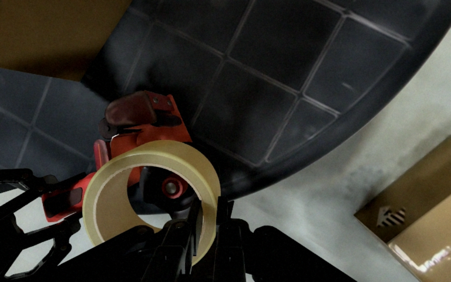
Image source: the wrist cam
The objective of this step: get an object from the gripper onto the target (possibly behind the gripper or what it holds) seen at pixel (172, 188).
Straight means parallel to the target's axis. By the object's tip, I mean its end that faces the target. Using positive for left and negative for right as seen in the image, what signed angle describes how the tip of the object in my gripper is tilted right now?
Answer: 7°

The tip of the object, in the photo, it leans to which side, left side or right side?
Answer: left

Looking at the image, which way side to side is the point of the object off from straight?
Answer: Left

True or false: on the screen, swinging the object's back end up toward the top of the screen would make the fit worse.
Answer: False
